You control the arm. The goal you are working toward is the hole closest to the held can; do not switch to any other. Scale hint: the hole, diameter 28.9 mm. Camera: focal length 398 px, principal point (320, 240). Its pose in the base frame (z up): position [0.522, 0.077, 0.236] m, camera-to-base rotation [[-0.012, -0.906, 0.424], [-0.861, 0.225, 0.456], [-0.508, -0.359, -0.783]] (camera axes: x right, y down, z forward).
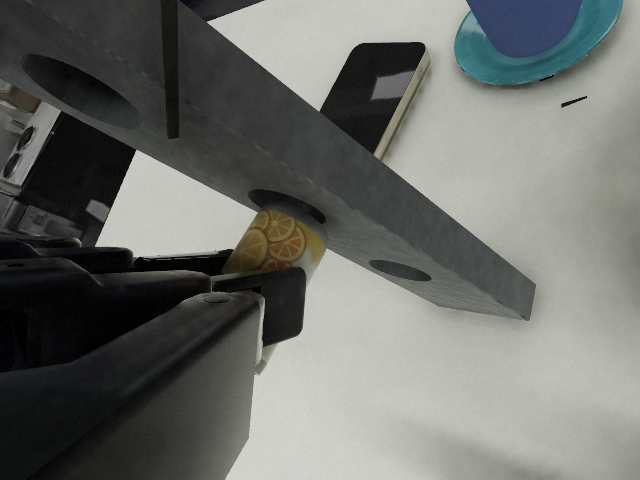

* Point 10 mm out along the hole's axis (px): (277, 234)

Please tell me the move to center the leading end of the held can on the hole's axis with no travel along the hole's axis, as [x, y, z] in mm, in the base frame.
[0.4, 1.1, 6.4]

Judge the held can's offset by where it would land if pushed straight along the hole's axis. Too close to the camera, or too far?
Too far.

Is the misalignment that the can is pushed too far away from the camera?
Yes

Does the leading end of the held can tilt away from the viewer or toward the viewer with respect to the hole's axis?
Away

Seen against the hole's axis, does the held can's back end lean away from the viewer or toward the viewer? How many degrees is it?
Toward, 10.0°
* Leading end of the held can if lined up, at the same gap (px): (283, 217)
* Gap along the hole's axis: 3.5 mm

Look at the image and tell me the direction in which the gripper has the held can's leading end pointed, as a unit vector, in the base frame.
[0.90, -0.37, -0.25]

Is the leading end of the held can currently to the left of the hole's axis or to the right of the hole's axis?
Right

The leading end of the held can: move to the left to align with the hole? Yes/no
Yes
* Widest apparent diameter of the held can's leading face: 74 px
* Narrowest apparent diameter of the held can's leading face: 30 px

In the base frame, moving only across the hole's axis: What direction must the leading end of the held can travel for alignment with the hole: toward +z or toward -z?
+z
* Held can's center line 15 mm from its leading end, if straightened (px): (283, 263)
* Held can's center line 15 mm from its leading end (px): (276, 259)
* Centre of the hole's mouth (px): (286, 208)

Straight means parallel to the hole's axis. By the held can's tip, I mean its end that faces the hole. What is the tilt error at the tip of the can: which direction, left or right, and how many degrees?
Right, 10.3°

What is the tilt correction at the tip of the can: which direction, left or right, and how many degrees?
Left, 10.3°
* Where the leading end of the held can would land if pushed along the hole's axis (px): (299, 215)
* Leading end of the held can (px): (296, 224)
